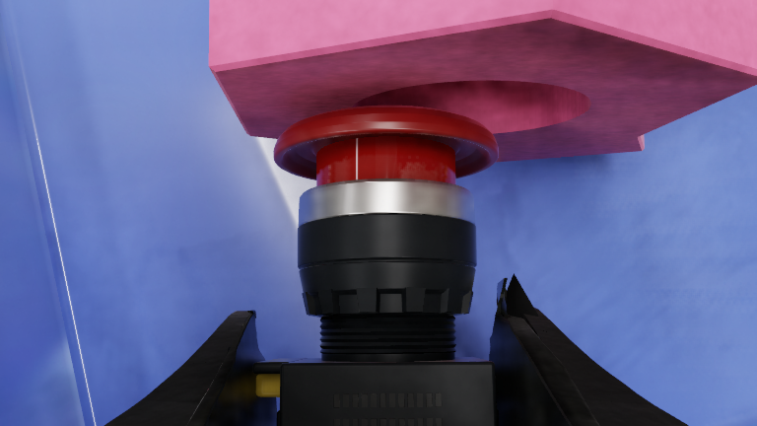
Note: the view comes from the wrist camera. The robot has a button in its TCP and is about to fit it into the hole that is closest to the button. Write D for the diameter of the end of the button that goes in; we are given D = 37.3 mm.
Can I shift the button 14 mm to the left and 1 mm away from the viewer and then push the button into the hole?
No. That move goes the wrong way. Swing the button's back end 5° away from the viewer, pivoting on its leading end. Move the button 14 mm to the right and 1 mm away from the viewer. Then push it straight in.
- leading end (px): (385, 126)
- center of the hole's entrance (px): (467, 112)
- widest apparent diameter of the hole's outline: 242 px
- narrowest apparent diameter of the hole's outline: 54 px
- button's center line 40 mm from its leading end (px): (388, 369)
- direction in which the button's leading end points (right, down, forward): [-0.01, -0.98, 0.17]
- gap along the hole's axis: 2 mm
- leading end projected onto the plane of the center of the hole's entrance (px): (385, 112)
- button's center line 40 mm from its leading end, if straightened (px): (387, 367)
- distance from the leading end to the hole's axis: 14 mm
